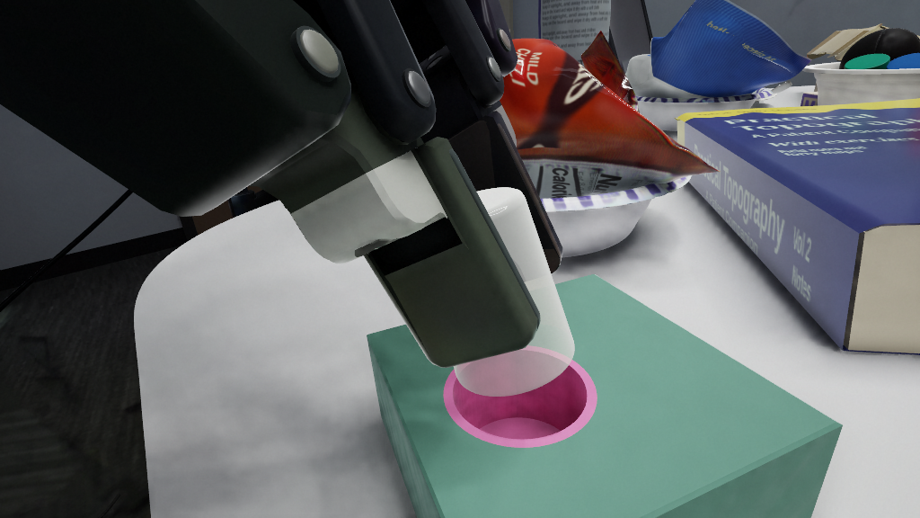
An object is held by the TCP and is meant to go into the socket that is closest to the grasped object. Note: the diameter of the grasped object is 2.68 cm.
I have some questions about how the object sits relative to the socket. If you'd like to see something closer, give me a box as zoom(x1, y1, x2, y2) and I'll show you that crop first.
zoom(420, 250, 680, 510)
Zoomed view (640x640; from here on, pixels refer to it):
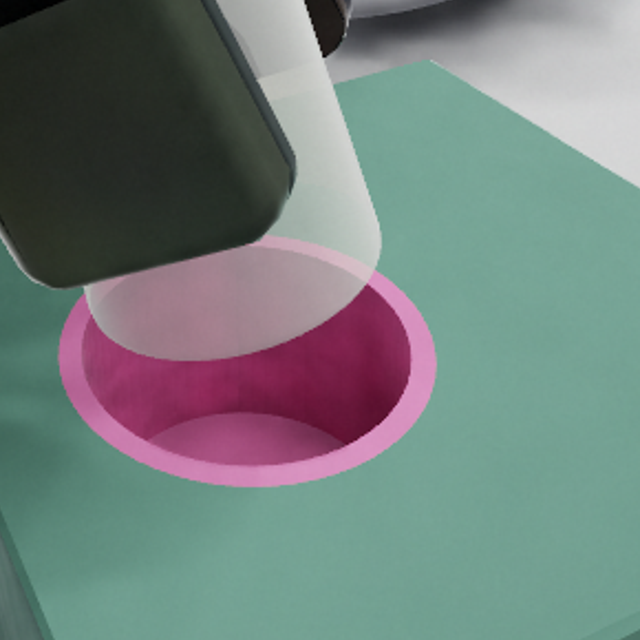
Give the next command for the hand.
Tilt the object's upper end 13° to the right and 2° nearer to the camera, pivoting on its lower end. Move the object 0.8 mm to the right and 4.3 mm nearer to the camera. Then slide it straight in.
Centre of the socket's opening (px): x=243, y=341
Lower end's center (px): x=231, y=262
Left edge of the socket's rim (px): x=82, y=340
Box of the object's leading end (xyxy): [89, 181, 382, 362]
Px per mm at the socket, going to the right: 11.4
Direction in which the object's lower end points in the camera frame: [0.29, 0.90, 0.33]
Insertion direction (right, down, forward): [0.07, 0.91, 0.40]
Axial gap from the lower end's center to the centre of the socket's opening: 5.3 mm
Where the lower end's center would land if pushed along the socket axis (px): x=233, y=310
